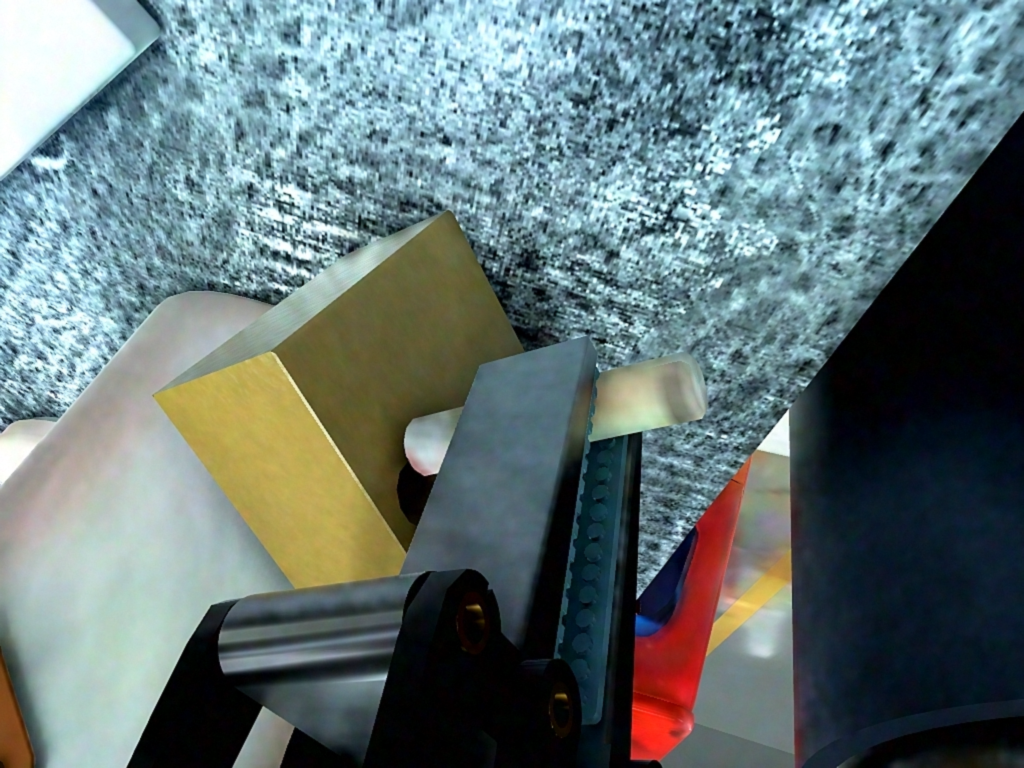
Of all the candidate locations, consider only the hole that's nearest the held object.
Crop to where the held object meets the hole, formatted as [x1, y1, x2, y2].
[260, 340, 500, 580]
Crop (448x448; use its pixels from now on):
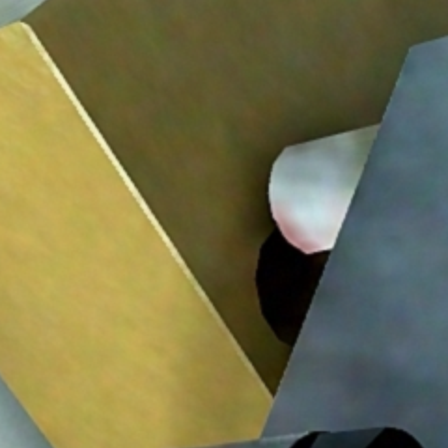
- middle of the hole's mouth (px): (299, 285)
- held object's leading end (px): (295, 201)
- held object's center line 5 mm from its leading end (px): (331, 192)
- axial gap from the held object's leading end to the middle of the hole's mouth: 2.0 mm
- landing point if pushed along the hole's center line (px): (282, 204)
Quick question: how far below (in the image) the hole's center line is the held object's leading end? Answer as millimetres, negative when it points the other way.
-9.7
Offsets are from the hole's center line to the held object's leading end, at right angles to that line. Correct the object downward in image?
Yes
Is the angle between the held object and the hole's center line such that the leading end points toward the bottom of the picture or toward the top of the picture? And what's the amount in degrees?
0°
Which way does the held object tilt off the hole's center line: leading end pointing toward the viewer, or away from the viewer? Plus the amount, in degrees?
toward, 5°
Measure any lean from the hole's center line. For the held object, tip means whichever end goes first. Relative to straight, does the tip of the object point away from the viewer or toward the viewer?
toward
